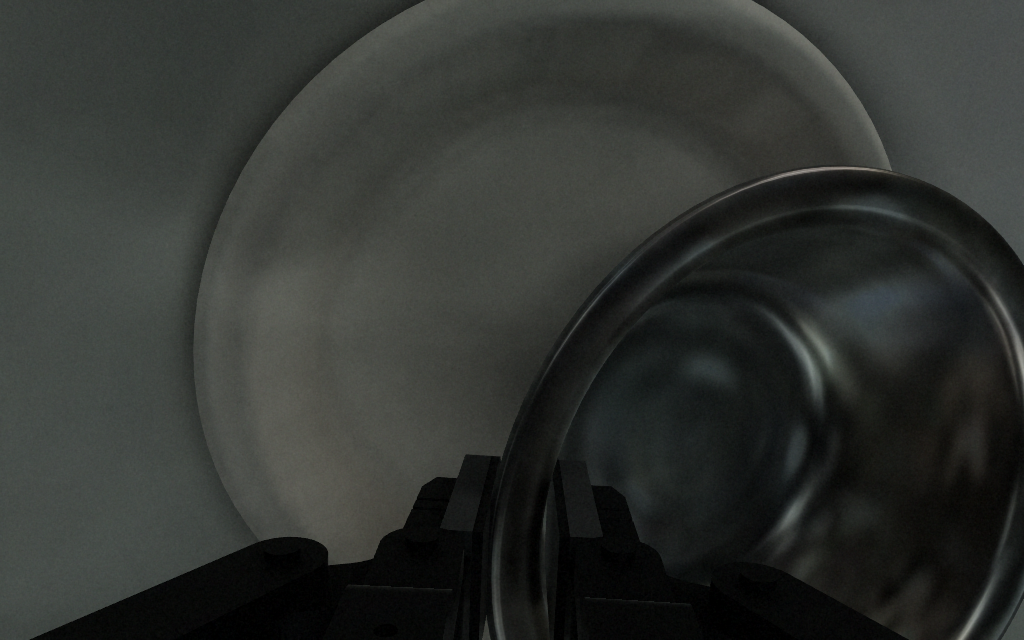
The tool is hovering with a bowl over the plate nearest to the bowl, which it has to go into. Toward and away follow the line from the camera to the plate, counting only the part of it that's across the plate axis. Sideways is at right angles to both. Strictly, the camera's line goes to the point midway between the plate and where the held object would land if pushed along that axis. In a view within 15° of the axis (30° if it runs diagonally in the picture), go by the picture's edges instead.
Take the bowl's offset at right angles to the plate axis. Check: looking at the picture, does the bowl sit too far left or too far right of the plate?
Too far right
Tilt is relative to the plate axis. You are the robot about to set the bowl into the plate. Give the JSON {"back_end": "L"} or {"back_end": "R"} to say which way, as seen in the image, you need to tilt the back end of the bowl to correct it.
{"back_end": "L"}
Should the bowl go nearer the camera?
Yes
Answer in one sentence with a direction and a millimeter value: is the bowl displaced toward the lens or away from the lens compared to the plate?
It is displaced 31.1 mm away from the lens.
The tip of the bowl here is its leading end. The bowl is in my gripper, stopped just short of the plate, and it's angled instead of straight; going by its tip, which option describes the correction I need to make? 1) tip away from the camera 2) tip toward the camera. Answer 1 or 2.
2
